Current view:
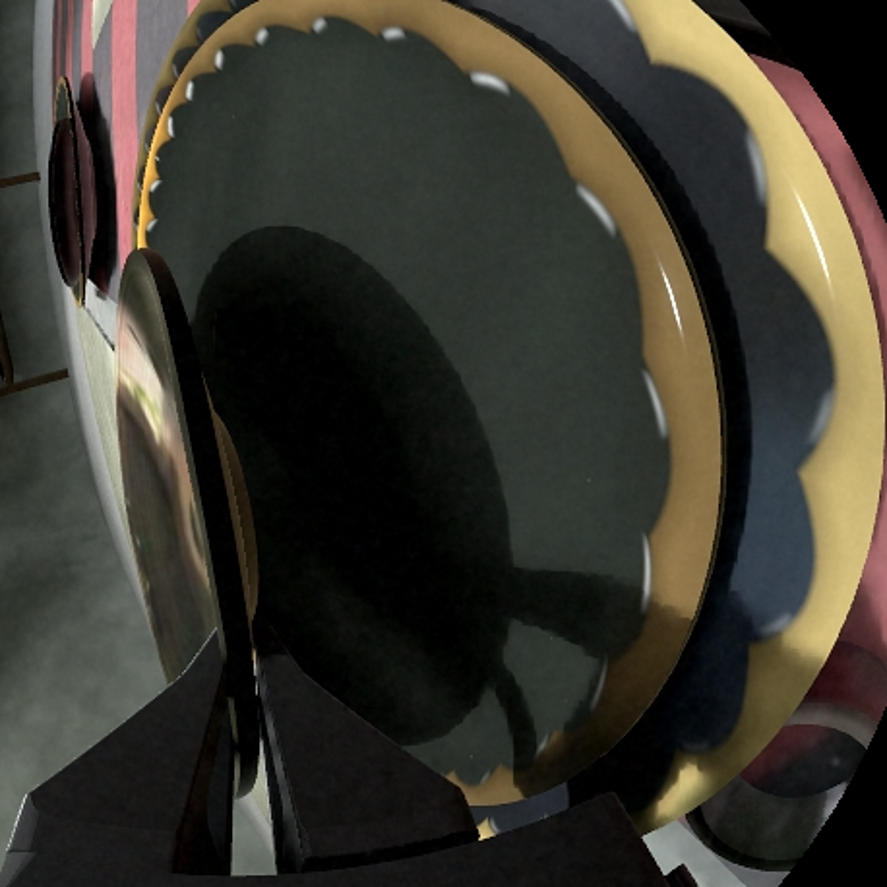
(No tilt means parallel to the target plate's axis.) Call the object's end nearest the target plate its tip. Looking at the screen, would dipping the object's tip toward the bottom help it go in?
No
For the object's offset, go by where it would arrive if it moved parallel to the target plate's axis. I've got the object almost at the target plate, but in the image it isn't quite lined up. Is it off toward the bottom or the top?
bottom
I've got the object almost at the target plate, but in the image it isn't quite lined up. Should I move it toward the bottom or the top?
top
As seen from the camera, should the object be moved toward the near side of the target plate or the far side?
near
